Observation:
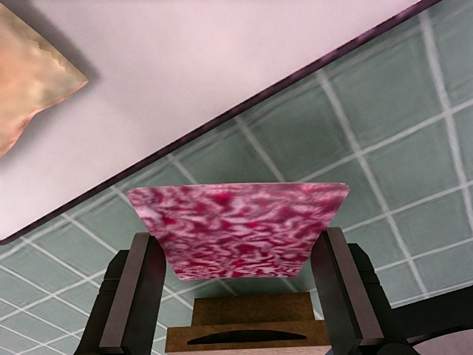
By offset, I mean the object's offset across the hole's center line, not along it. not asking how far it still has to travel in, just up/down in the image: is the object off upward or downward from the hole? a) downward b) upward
b
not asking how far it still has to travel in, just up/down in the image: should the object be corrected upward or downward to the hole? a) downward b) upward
a
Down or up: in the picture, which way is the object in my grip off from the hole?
up
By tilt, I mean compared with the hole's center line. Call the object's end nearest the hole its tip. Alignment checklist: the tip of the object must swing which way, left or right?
right
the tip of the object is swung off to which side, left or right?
left
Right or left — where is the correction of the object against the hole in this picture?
Right
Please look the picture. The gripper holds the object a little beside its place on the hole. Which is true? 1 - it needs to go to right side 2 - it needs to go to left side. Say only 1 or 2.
1
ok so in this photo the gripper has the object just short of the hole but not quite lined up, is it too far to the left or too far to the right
too far to the left
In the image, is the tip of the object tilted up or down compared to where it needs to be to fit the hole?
up
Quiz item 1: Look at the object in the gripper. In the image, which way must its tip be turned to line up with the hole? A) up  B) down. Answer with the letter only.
B
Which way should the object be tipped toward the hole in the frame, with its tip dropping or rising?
dropping
